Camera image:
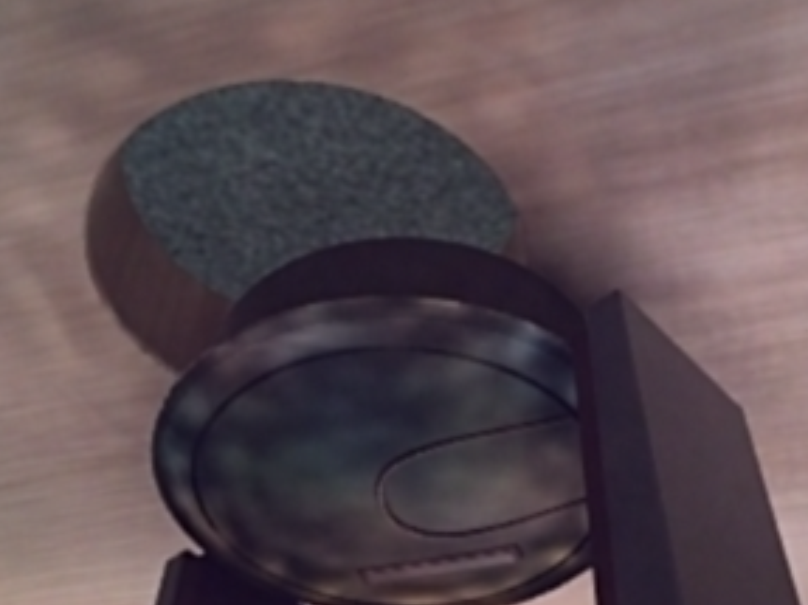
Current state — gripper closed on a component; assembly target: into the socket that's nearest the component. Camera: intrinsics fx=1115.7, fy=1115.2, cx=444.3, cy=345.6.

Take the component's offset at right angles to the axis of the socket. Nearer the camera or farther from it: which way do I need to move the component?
Nearer the camera.
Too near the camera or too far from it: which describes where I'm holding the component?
Too far from it.
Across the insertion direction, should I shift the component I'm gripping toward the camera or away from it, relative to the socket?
I should shift it toward the camera.
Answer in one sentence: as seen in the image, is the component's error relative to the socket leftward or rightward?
Its error is rightward.
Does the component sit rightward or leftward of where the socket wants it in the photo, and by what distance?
Rightward, 11.7 mm
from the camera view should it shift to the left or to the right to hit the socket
to the left
